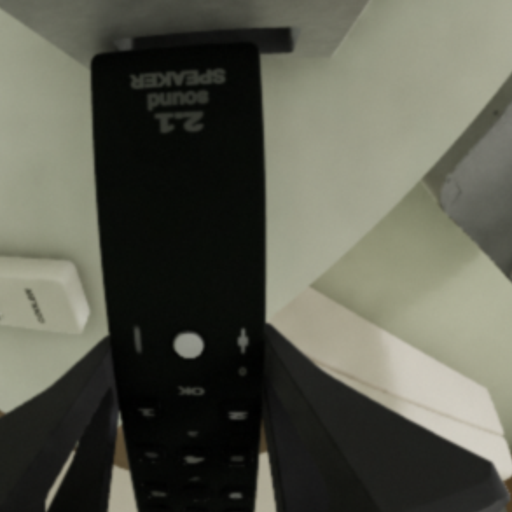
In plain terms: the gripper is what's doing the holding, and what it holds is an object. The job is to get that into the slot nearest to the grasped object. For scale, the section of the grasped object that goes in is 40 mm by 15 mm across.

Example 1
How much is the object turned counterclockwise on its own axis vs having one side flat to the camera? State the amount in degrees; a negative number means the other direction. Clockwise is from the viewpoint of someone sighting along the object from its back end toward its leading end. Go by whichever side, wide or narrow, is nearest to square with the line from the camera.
+7.8

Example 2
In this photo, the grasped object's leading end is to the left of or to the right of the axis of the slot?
Left

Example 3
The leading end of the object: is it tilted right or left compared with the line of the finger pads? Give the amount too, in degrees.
Left, 0.6°

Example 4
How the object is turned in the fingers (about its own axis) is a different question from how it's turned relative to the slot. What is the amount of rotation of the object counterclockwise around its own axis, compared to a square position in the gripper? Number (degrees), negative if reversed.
+6.0

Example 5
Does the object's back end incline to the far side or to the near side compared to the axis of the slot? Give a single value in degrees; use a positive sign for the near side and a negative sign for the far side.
-5.4
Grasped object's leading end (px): [176, 51]
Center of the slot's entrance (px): [208, 44]
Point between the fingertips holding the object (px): [187, 347]
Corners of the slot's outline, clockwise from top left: [110, 40], [302, 26], [292, 53], [132, 63]
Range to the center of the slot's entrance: 10.0 cm
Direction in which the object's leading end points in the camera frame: [-0.04, -0.99, -0.10]
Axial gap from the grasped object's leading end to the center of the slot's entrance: 1.5 mm
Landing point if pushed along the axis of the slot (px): [176, 46]
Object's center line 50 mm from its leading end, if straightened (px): [183, 257]
